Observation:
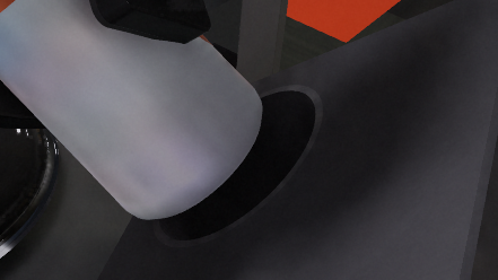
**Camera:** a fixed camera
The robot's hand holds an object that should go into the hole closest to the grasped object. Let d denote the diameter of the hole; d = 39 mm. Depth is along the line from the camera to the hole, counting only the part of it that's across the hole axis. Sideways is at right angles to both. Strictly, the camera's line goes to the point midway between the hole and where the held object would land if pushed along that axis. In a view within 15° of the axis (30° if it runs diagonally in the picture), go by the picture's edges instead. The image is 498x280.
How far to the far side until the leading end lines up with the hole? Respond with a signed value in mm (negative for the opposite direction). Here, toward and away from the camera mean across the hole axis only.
-5.3
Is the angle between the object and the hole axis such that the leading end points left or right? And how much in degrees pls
0°
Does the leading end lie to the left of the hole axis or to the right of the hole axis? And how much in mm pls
4.5 mm left
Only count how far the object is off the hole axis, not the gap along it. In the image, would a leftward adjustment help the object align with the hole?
No
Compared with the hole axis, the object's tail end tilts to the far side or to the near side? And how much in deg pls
1° to the near side
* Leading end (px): (200, 159)
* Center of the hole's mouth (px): (233, 161)
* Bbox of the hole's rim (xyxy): [158, 90, 315, 240]
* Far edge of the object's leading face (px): (179, 135)
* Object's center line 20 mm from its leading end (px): (131, 88)
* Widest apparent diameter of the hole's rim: 198 px
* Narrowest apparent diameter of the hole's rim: 86 px
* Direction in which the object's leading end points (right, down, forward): [0.57, 0.63, 0.53]
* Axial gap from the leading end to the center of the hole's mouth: 3.1 mm
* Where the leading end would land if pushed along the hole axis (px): (209, 169)
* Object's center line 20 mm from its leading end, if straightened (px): (131, 88)
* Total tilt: 1°
